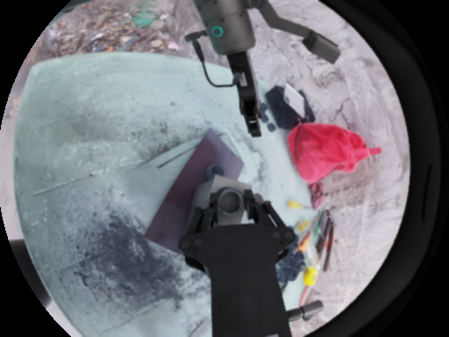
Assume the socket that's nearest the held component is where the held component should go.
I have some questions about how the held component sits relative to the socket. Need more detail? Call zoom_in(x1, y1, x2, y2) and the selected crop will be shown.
zoom_in(190, 170, 290, 270)
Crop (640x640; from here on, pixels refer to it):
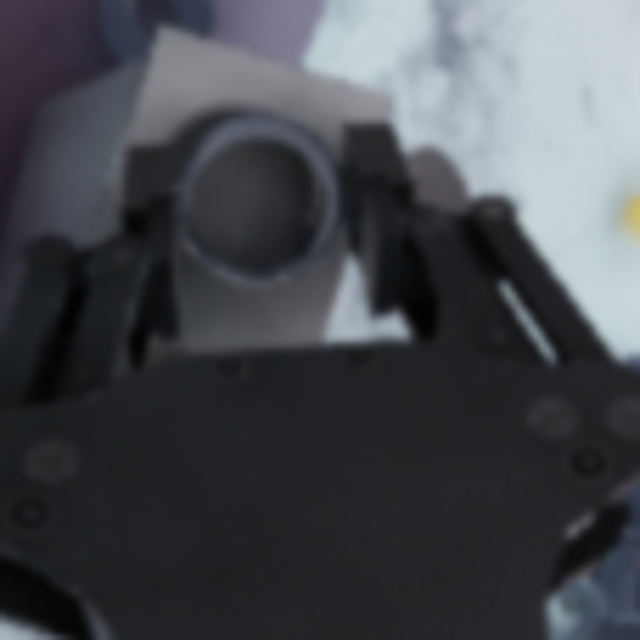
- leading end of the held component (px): (258, 205)
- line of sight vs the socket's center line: 8°
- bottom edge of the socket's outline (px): (234, 271)
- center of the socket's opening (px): (233, 185)
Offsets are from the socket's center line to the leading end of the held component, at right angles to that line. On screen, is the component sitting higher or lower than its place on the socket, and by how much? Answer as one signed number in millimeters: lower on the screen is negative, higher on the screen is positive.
-3.9 mm
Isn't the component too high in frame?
No
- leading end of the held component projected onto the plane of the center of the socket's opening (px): (258, 206)
